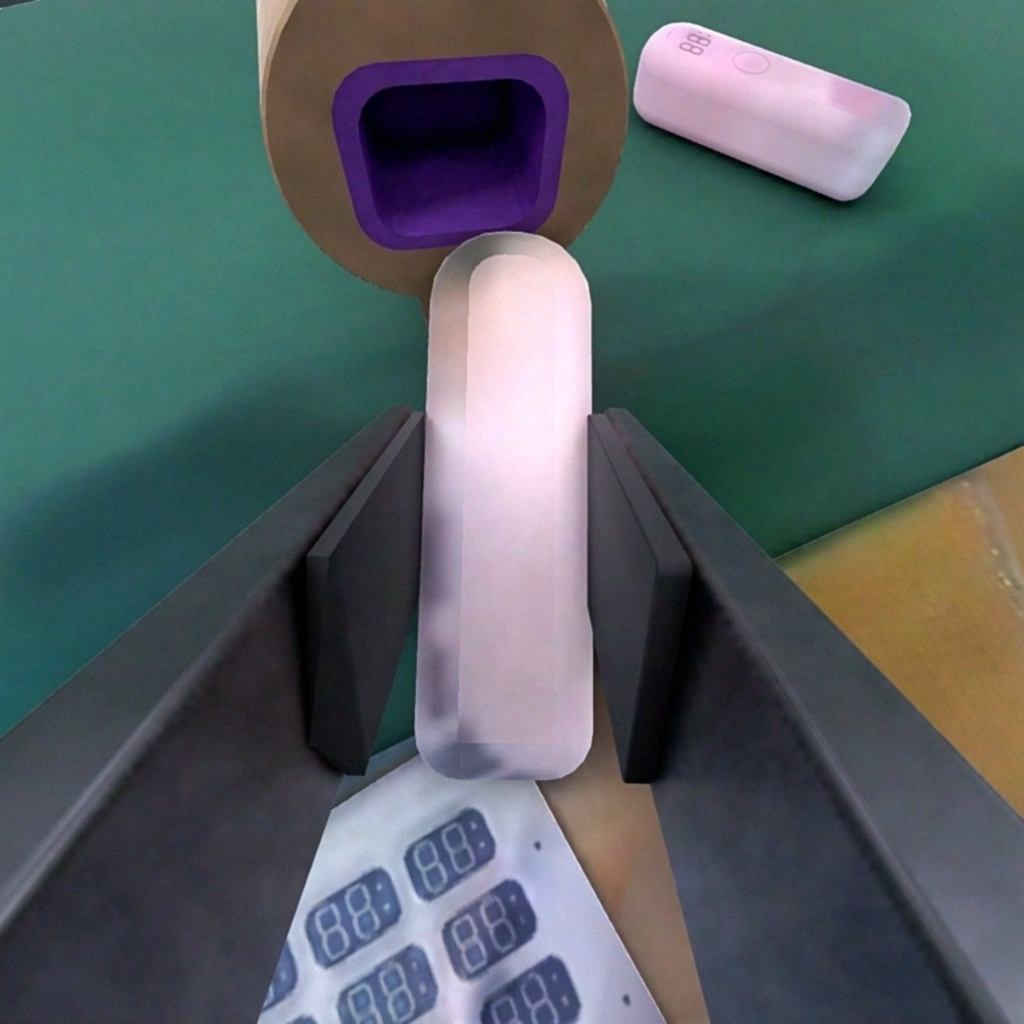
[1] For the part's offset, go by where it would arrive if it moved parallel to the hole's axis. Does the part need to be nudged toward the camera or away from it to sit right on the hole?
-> Toward it
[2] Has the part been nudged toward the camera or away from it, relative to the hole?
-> Away from it
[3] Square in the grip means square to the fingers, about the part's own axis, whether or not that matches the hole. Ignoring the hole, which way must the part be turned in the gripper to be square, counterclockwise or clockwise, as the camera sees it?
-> It must be turned counterclockwise in the gripper.
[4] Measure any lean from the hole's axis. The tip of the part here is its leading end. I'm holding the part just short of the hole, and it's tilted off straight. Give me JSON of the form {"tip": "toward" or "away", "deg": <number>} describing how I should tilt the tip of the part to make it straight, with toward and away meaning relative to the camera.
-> {"tip": "away", "deg": 12}
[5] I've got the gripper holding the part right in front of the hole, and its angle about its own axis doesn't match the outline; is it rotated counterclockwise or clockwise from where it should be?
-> It's rotated 2° counterclockwise from where it should be.
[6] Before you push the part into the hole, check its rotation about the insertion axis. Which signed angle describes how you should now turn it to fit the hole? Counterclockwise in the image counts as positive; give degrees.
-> -2°
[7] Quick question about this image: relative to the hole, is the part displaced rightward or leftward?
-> It's displaced rightward.
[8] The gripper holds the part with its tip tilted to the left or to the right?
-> The tip is tilted to the right.
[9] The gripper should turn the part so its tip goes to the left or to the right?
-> So the tip goes to the left.
